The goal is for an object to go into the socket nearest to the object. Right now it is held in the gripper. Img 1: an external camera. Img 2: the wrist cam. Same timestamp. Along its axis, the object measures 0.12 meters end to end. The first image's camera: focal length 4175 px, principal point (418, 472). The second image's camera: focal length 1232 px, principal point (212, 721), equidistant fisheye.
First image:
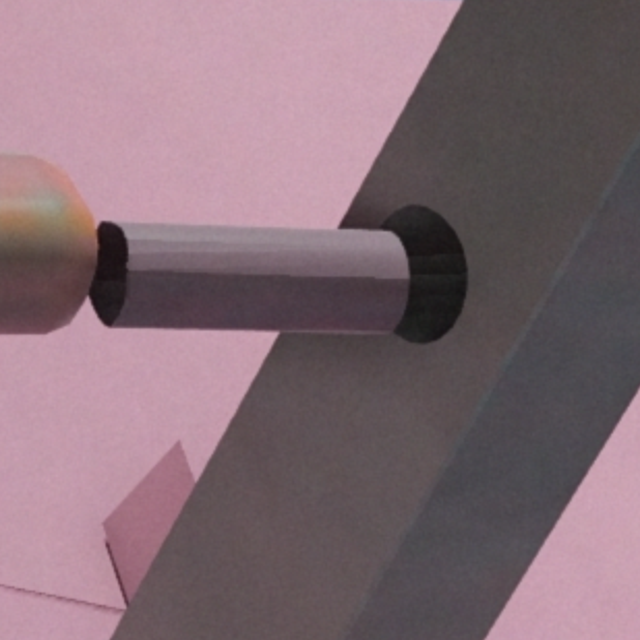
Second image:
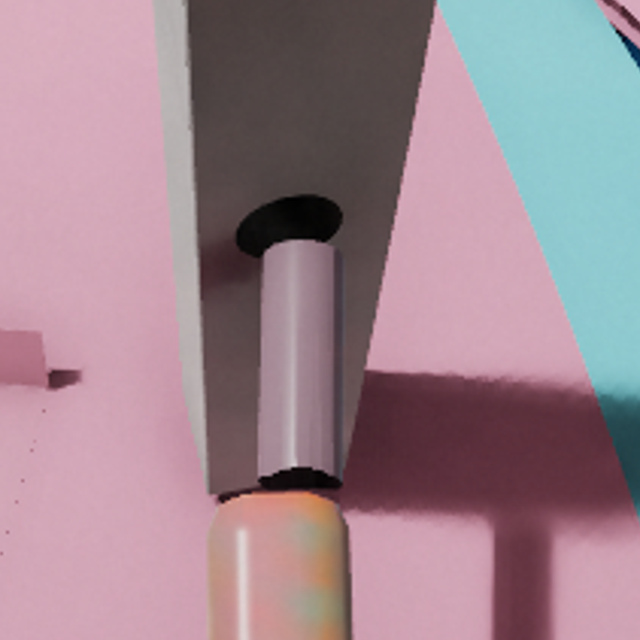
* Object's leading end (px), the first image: (386, 282)
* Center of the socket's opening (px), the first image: (417, 274)
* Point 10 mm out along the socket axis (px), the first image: (332, 278)
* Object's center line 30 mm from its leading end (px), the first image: (65, 280)
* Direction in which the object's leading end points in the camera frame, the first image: [0.86, -0.02, 0.50]
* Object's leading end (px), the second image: (303, 257)
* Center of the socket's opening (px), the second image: (289, 228)
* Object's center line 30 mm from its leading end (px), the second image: (310, 519)
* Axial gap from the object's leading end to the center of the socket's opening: 4.0 mm
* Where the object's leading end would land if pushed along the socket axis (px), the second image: (294, 228)
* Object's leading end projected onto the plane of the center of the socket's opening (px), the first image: (420, 280)
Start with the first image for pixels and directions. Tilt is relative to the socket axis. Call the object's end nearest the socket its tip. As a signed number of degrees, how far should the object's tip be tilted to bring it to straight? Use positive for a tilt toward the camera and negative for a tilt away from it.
-14°
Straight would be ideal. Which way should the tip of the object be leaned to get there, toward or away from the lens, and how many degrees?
Away from the lens, 14°
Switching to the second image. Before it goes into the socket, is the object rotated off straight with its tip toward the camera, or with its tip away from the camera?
It's rotated with its tip toward the camera.
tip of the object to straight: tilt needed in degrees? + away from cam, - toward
+5°
